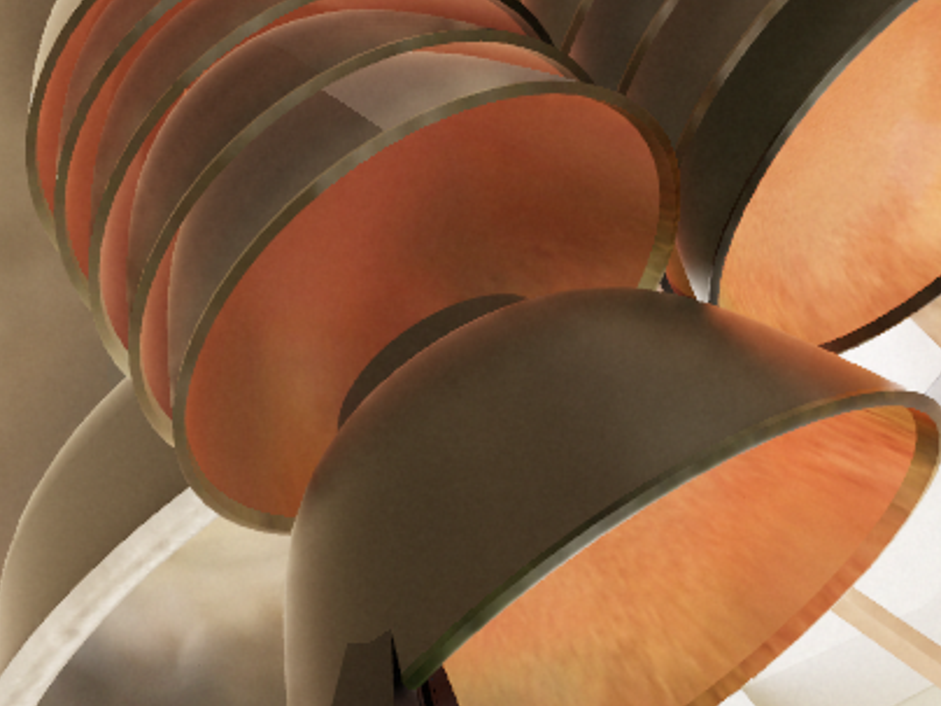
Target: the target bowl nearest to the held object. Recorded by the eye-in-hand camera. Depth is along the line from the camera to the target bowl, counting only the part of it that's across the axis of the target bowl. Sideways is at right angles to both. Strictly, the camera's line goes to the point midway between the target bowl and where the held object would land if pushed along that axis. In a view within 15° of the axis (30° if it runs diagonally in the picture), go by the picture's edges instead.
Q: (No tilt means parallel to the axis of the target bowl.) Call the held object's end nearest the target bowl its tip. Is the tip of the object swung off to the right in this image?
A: Yes.

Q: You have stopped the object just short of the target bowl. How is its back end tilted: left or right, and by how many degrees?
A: Left, 2°

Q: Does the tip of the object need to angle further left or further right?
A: Further left

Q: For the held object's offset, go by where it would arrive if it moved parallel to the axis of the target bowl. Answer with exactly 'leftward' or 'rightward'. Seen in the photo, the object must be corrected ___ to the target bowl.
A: rightward

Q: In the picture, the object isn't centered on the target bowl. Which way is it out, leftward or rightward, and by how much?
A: Leftward, 5.5 mm

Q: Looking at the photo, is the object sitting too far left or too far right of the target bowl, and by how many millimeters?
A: Too far left, 5.5 mm

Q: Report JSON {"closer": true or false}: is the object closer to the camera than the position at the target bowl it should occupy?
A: {"closer": true}

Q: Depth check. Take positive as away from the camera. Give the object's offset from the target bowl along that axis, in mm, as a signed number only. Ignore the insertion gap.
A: -5.6

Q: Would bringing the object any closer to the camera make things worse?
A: Yes
